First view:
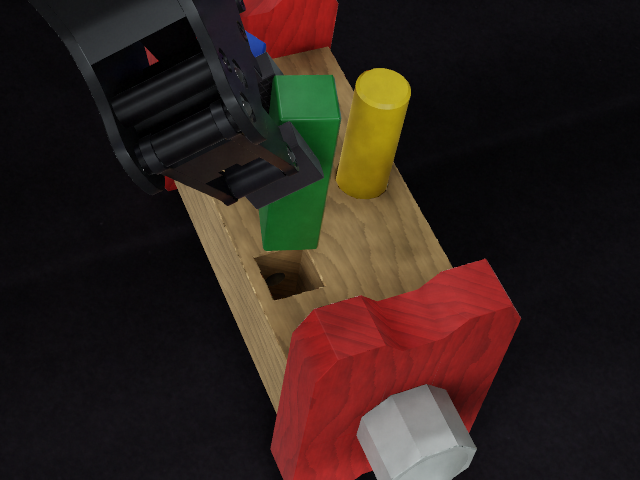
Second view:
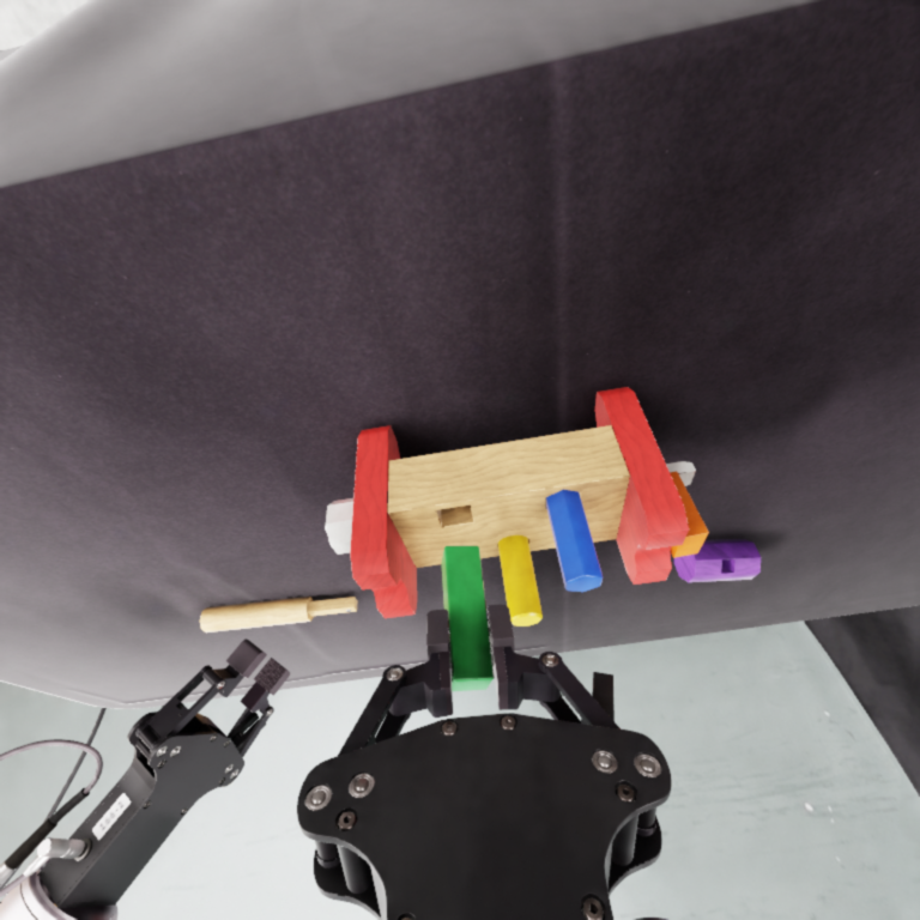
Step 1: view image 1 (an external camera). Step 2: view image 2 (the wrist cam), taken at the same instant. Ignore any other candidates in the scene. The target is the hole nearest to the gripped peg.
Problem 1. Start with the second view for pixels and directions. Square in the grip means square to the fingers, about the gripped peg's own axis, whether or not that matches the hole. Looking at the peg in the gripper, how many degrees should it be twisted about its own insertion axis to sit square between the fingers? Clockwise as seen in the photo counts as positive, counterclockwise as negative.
-8.6°

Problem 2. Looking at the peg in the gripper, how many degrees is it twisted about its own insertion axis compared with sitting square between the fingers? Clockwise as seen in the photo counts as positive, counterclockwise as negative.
8.6°

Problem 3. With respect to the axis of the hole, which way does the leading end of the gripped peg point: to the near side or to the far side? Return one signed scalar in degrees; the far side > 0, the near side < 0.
0.7

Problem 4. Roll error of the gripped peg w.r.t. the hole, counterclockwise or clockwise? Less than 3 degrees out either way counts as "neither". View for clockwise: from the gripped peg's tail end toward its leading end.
Clockwise

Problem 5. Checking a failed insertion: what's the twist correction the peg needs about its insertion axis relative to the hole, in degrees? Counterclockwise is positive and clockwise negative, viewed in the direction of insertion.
16.0°

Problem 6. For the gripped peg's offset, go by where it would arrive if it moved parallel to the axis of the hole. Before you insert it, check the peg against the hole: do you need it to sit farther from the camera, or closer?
Farther

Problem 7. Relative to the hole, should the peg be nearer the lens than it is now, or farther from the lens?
Farther

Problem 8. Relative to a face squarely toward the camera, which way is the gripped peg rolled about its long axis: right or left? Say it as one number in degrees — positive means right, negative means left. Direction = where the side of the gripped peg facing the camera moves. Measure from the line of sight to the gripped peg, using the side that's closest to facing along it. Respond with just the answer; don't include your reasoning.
9.7

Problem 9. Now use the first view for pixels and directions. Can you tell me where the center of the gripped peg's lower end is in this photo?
(287, 229)

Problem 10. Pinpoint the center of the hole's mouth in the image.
(289, 271)

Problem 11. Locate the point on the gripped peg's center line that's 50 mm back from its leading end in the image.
(305, 106)

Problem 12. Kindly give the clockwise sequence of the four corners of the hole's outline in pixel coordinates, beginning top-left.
(254, 256), (304, 243), (325, 285), (274, 300)

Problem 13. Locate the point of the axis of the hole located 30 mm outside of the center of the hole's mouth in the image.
(300, 207)

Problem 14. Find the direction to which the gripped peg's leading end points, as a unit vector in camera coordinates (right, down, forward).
[-0.11, 0.58, 0.81]

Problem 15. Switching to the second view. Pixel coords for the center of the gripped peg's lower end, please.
(459, 553)

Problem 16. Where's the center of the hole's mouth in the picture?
(455, 516)

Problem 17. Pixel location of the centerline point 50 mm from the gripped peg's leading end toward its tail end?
(470, 674)

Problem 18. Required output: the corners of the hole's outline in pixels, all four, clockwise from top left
(435, 510), (469, 505), (474, 522), (442, 527)

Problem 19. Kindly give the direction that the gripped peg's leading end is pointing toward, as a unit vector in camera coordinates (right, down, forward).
[-0.08, -0.77, 0.63]

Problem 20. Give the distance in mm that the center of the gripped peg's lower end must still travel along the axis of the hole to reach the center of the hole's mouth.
20.0 mm

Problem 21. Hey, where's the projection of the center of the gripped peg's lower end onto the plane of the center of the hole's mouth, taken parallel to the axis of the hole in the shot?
(456, 514)

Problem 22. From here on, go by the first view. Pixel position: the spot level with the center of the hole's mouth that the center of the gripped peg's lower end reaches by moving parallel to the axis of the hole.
(281, 271)

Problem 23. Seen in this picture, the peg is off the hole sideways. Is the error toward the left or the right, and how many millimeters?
Toward the left, 2.4 mm
